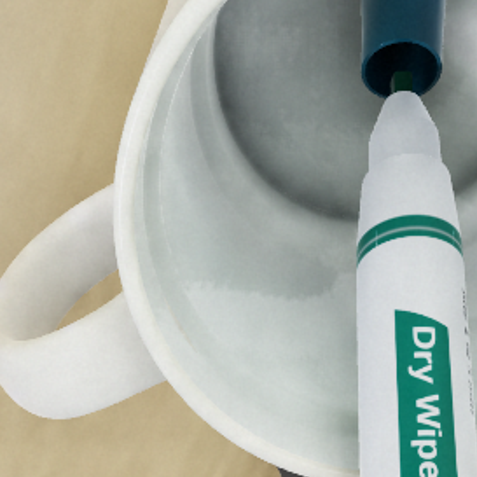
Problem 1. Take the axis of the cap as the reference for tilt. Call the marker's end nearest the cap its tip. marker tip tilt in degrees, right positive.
-3
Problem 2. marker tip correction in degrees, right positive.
3
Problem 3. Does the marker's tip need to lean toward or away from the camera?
It needs to lean toward the camera.
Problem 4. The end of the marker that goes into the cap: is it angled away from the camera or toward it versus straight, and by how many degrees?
Away from the camera, 2°
